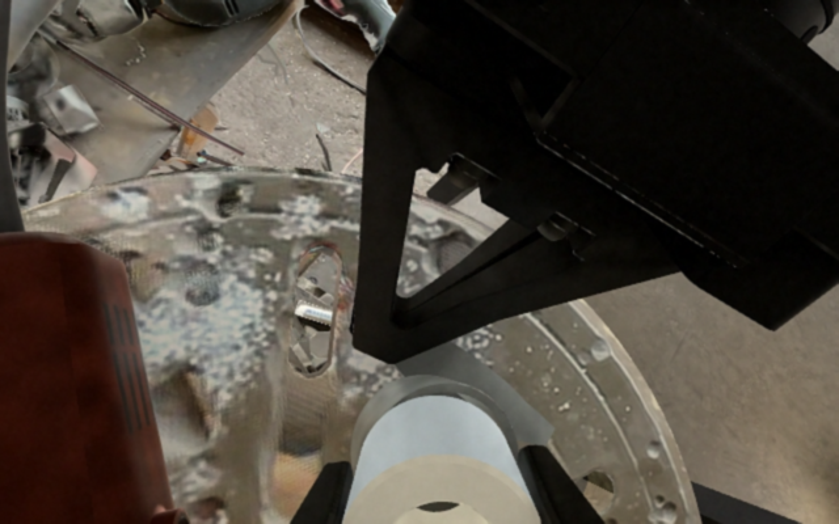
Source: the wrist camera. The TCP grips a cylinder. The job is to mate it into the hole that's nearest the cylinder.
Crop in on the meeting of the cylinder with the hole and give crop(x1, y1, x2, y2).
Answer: crop(220, 174, 570, 524)
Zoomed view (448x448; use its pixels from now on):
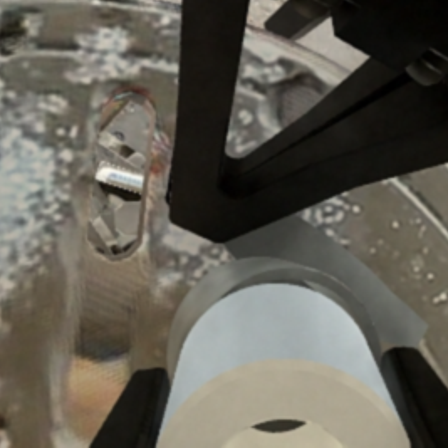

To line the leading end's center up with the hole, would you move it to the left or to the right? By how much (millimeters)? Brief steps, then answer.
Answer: Leading end at (275, 376), hole at (288, 374)
Gap along the axis ≈ 6.0 mm
Pushed straight in, it lands at (265, 367)
Its miss has a component of 22.6 px to the left
Scale that way ≈ 5.12 px/mm
Offset = 22.6 / 5.12 = 4.4 mm
Final answer: 4.4 mm right

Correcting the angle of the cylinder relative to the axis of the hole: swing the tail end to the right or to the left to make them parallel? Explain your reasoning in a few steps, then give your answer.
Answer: Leading end at (275, 376)
20 mm back along its center line: (280, 441)
If it were straight, that would be at (315, 413)
The difference has a component of 33.3 px to the left
At about 6.51 px/mm, that's 33.3 / 6.51 = 5.1 mm
Its tail end leans asin(5.1 / 20) = 15° that way, so its leading end points to the right
Final answer: Right

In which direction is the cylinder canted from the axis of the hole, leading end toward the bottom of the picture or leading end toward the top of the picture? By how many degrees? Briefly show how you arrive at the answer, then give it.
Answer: Leading end at (275, 376)
20 mm back along its center line: (280, 441)
If it were straight, that would be at (315, 413)
The difference has a component of 26.7 px toward the bottom of the picture
At about 7.24 px/mm, that's 26.7 / 7.24 = 3.7 mm
Its tail end leans asin(3.7 / 20) = 11° that way, so its leading end points toward the top of the picture
Final answer: 11° up

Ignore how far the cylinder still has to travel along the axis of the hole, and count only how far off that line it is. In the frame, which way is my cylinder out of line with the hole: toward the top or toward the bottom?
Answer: top
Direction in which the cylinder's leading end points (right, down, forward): [0.00, -0.05, 1.00]
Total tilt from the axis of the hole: 18°
